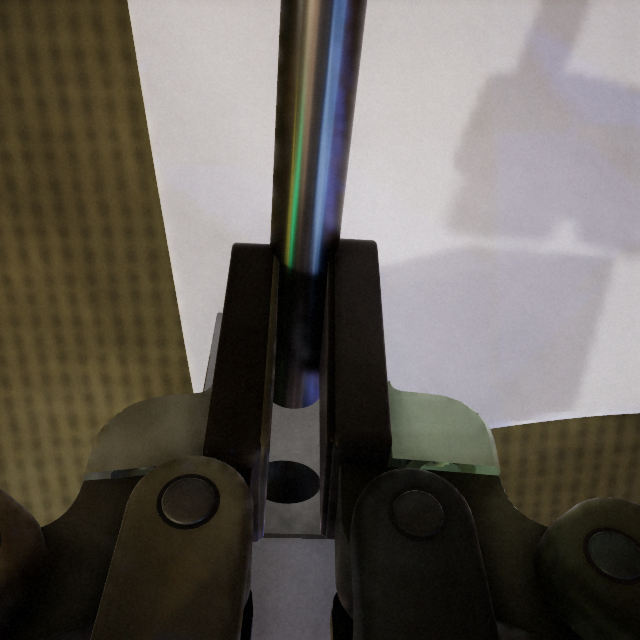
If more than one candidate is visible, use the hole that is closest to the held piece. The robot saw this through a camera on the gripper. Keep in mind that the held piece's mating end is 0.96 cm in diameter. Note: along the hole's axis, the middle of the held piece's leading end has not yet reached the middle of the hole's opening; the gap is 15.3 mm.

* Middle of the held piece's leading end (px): (292, 391)
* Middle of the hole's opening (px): (285, 481)
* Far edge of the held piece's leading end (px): (294, 371)
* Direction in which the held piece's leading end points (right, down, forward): [-0.08, 0.78, 0.62]
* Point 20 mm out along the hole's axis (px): (293, 375)
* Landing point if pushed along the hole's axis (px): (286, 468)
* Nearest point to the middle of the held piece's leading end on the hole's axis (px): (291, 401)

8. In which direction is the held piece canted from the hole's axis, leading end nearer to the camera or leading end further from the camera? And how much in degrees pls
Further, 15°

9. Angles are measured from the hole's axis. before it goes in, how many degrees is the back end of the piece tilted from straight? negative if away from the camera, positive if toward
+15°

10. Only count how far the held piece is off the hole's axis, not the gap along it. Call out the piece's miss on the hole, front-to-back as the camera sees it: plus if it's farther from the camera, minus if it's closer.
+3.5 mm

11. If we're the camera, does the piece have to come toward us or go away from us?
toward us

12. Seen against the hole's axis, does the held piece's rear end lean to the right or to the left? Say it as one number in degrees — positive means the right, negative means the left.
0
